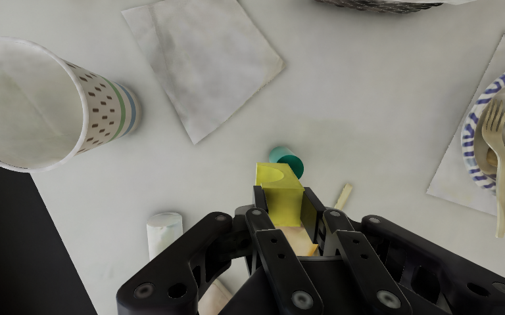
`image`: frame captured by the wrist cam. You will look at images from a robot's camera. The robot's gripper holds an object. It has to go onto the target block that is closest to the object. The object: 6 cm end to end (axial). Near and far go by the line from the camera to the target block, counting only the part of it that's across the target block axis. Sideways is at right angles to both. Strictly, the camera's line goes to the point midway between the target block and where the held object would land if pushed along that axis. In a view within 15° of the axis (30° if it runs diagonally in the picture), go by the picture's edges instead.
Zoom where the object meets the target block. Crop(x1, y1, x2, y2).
crop(210, 120, 320, 230)
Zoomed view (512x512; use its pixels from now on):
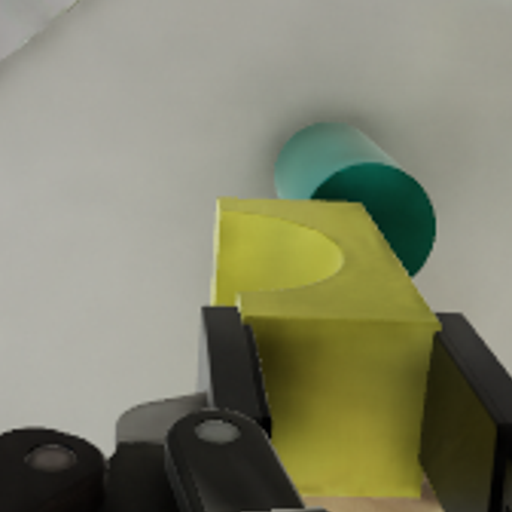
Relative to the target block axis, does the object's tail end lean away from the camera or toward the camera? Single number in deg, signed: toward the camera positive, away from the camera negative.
-4
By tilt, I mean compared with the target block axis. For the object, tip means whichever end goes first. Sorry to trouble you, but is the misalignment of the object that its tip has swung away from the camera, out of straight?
No
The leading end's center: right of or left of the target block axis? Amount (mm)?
Left, 18.8 mm
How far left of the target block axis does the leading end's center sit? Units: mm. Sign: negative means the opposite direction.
18.8
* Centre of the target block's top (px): [368, 230]
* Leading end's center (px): [284, 267]
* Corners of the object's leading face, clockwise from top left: [216, 196], [361, 201], [348, 336], [208, 332]
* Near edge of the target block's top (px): [335, 171]
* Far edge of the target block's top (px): [401, 288]
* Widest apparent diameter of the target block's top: 138 px
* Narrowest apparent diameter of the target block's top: 131 px
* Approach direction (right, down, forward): [-0.03, -0.19, 0.98]
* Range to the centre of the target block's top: 22.2 cm
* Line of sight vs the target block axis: 18 degrees
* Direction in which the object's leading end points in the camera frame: [-0.05, -0.27, 0.96]
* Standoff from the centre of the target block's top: 3.6 mm
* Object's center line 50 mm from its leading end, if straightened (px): [318, 355]
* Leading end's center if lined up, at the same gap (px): [372, 235]
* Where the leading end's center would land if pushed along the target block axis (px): [282, 262]
